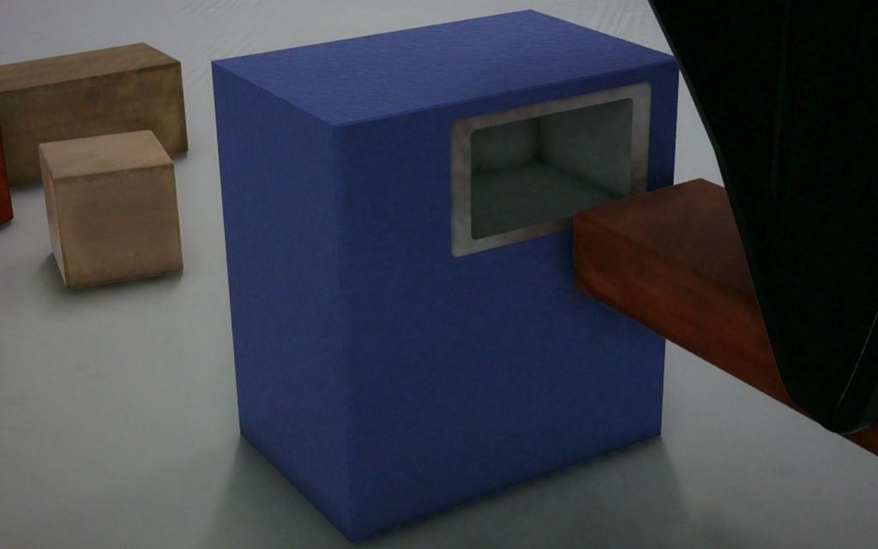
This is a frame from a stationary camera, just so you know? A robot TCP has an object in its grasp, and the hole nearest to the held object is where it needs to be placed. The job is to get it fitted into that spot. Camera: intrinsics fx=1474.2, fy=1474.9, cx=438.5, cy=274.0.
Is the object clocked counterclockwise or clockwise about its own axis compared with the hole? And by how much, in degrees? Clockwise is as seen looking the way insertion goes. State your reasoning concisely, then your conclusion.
Across its leading end, its midline runs from (636, 269) to (637, 192)
Matched to the hole, that would run from (635, 269) to (638, 192)
So it's rolled about 1° counterclockwise
Answer: 1° counterclockwise

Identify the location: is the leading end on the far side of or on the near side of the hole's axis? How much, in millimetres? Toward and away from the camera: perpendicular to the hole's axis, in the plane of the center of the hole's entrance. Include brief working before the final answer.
Leading end at (636, 231), hole at (553, 167)
Gap along the axis ≈ 5.7 mm
Pushed straight in, it lands at (617, 221)
Its miss has a component of 80.6 px to the far side
Scale that way ≈ 4.23 px/mm
Offset = 80.6 / 4.23 = 19.1 mm
Answer: 19.1 mm to the far side

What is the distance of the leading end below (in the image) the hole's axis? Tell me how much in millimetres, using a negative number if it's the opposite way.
3.8

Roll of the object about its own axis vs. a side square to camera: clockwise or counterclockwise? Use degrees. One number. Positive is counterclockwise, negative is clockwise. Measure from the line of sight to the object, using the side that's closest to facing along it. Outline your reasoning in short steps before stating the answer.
Across its leading end, its midline runs from (636, 269) to (637, 192)
Square to the camera, that would run from (618, 268) to (655, 194)
So it's rolled about 33° counterclockwise
Answer: 33
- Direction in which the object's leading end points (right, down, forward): [-0.53, -0.33, 0.78]
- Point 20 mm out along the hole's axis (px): (626, 201)
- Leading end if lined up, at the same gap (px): (573, 177)
